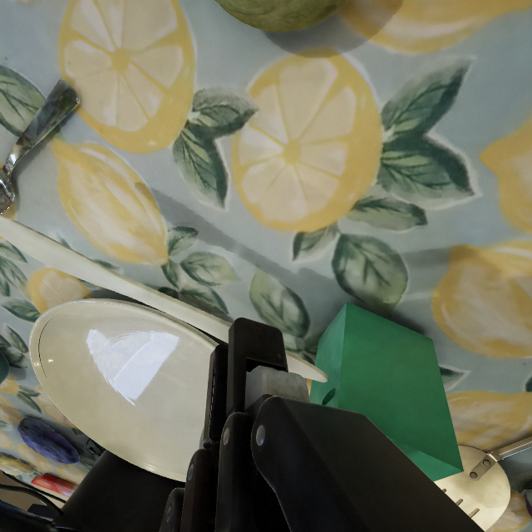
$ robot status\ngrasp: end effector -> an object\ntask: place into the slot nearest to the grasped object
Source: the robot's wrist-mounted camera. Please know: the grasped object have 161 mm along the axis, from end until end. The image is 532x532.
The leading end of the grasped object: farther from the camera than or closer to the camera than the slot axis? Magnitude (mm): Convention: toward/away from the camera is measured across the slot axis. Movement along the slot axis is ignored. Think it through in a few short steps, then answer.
Leading end at (326, 379), slot at (328, 397)
Gap along the axis ≈ 5.3 mm
Pushed straight in, it lands at (337, 384)
Its miss has a component of 4.4 px closer to the camera
Scale that way ≈ 0.76 px/mm
Offset = 4.4 / 0.76 = 5.8 mm
Answer: Closer, 5.8 mm

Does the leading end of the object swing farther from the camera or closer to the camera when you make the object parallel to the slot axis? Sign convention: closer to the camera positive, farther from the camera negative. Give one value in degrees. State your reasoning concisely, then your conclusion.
If it were straight, the object would be seen about 73° from end-on
It's seen about 61° from end-on
Its rear end leans 73 - 61 = 12° closer to the camera, so its leading end points farther from the camera
Answer: 12
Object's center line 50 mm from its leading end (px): (227, 332)
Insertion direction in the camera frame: [0.92, 0.40, -0.03]
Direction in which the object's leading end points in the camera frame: [0.87, 0.46, 0.15]
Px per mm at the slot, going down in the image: 2.3
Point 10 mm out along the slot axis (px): (308, 388)
